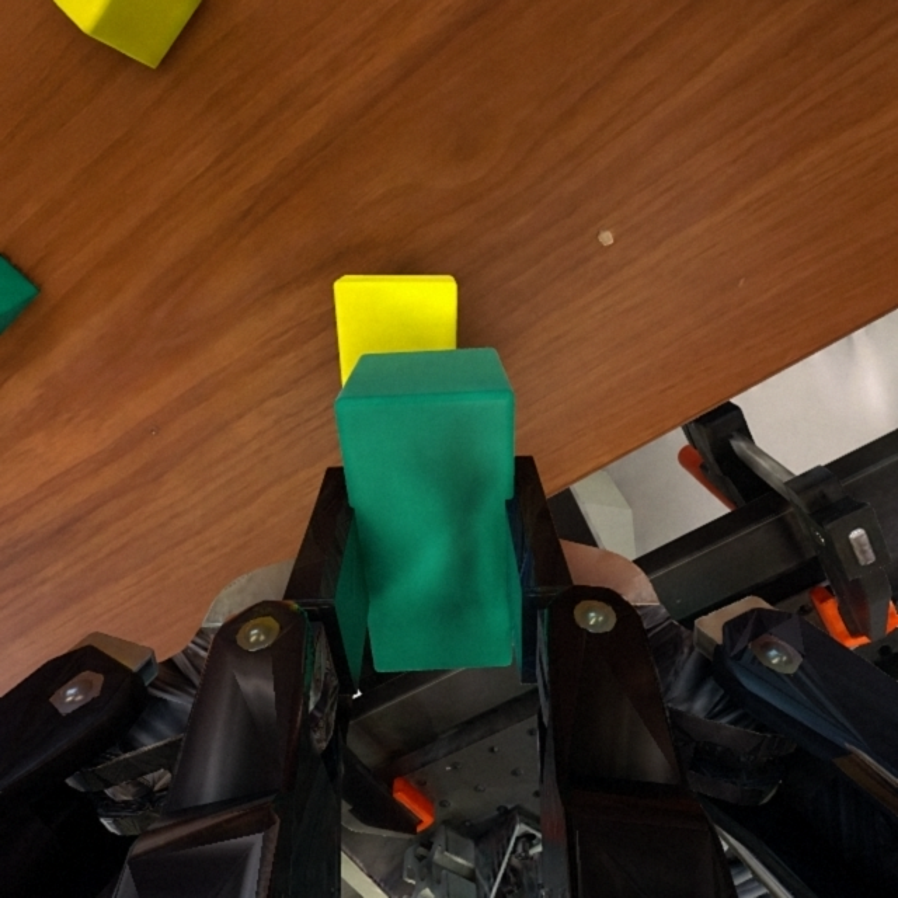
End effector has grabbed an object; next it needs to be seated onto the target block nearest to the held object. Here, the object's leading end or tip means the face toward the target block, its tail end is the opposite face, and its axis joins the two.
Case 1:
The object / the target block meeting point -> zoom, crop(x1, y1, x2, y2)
crop(240, 180, 800, 740)
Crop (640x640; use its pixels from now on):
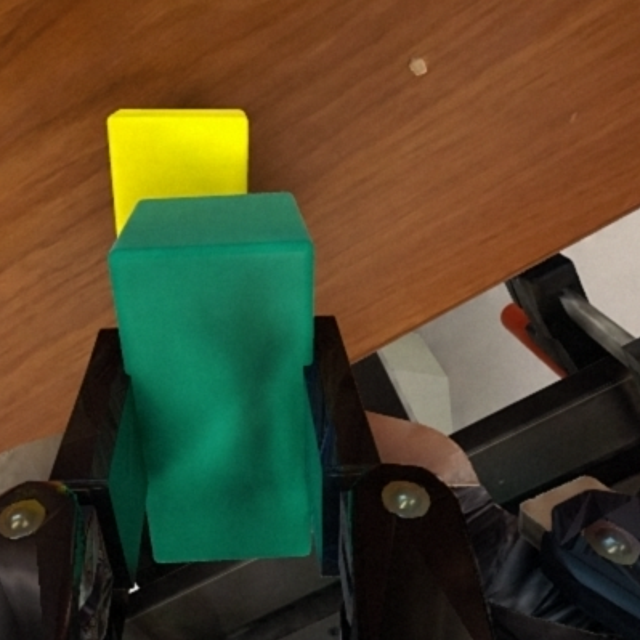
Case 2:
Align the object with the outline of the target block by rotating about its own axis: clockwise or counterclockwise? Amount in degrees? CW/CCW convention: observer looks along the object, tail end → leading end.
clockwise, 3.1°
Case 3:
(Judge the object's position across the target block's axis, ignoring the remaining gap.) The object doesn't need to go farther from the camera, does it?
Yes, it does.
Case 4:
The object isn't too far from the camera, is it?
No, it isn't.
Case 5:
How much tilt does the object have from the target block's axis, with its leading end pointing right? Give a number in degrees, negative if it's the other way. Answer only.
+0.2
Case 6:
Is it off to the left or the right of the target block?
right
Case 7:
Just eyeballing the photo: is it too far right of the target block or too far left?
It's too far right.
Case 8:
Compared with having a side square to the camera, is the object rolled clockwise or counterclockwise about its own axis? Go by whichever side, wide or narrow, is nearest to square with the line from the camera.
counterclockwise
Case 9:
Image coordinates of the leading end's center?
(224,338)
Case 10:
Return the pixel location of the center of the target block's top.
(184,313)
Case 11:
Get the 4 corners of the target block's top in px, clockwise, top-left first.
(104,115), (249,116), (244,462), (134,463)
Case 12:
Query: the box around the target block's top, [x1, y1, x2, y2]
[104, 115, 249, 463]
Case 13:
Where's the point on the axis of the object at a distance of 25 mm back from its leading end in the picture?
(223,409)
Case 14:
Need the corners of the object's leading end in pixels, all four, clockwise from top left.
(136,198), (293,190), (294,451), (168,457)
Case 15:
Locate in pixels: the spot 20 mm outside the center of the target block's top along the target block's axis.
(178,355)
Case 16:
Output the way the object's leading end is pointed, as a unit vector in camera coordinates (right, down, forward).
[-0.02, -0.42, 0.91]
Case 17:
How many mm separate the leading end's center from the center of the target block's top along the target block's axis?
19.0 mm
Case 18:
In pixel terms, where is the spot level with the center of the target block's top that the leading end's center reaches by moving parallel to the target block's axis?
(224,300)
